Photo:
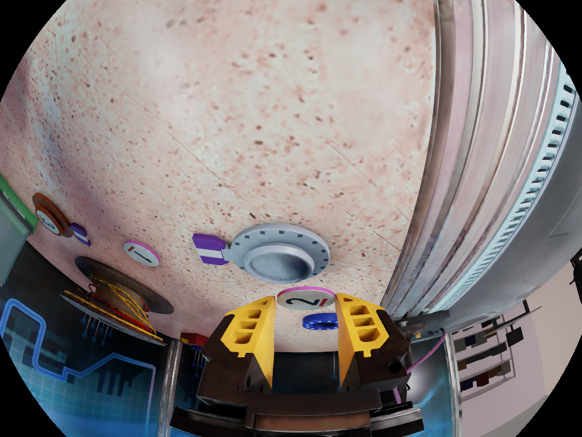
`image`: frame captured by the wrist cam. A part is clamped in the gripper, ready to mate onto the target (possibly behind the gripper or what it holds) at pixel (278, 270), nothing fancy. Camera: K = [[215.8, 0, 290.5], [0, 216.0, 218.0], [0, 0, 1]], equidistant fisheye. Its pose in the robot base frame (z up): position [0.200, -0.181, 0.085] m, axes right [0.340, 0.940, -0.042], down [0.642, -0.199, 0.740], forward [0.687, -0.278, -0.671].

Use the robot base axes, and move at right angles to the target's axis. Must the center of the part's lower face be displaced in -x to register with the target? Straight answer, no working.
yes
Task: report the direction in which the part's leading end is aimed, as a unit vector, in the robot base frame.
[-0.01, -0.02, -1.00]
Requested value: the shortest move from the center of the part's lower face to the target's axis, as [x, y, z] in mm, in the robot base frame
[-14.6, -15.7, 0.0]
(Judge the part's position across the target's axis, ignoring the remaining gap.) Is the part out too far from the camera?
Yes
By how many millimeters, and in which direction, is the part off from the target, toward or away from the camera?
8.2 mm away from the camera
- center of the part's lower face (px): [305, 297]
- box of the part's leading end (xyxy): [277, 285, 334, 306]
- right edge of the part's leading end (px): [334, 297]
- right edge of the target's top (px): [312, 271]
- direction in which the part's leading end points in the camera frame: [0.02, -0.74, 0.67]
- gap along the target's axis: 1.65 cm
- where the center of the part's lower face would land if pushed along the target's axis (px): [306, 276]
